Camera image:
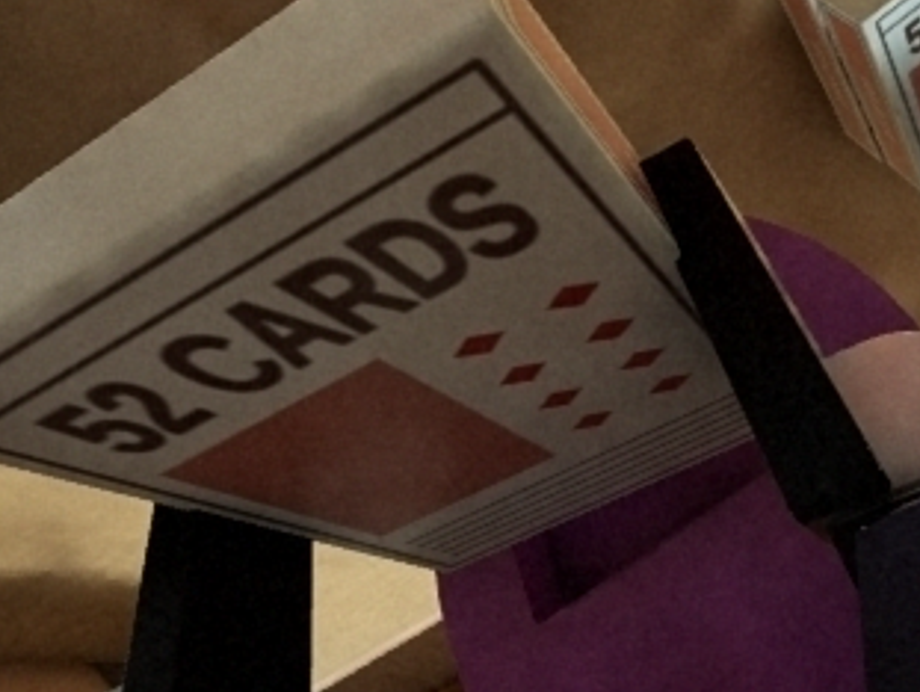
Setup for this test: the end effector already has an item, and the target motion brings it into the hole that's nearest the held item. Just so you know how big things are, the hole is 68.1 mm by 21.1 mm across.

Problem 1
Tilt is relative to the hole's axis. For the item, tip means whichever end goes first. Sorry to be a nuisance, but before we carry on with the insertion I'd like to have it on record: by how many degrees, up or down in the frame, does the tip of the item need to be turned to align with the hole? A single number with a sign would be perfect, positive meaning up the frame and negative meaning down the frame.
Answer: +3.1°

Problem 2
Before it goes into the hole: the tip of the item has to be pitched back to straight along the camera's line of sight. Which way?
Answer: Toward the lens

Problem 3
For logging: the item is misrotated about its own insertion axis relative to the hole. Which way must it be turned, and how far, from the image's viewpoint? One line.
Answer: counterclockwise 8.1 degrees

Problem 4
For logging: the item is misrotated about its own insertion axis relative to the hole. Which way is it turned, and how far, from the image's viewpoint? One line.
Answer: clockwise 8.1 degrees
